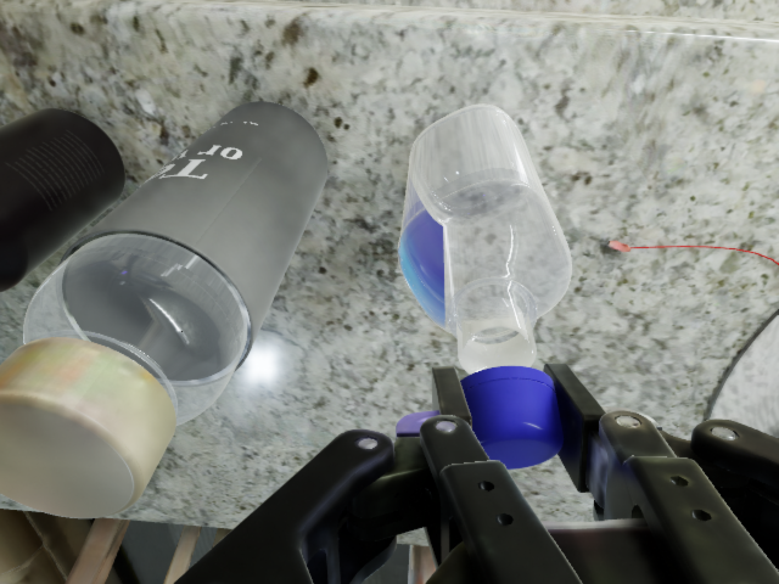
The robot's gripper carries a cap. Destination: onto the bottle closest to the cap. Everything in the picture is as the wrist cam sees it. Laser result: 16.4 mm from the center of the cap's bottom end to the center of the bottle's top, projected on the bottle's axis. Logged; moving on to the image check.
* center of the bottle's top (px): [496, 353]
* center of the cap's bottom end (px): [502, 390]
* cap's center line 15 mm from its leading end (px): [509, 438]
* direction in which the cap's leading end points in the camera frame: [-0.01, -0.79, 0.62]
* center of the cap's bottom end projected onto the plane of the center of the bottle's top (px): [497, 354]

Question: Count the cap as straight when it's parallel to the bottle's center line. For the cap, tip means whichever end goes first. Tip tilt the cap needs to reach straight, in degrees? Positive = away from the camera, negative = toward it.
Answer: +18°

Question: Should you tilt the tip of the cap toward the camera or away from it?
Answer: away

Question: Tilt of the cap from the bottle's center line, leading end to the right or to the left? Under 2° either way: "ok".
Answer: ok

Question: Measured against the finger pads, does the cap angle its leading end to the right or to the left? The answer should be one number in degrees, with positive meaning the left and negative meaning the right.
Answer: 0
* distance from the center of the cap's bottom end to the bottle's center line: 0.03 cm
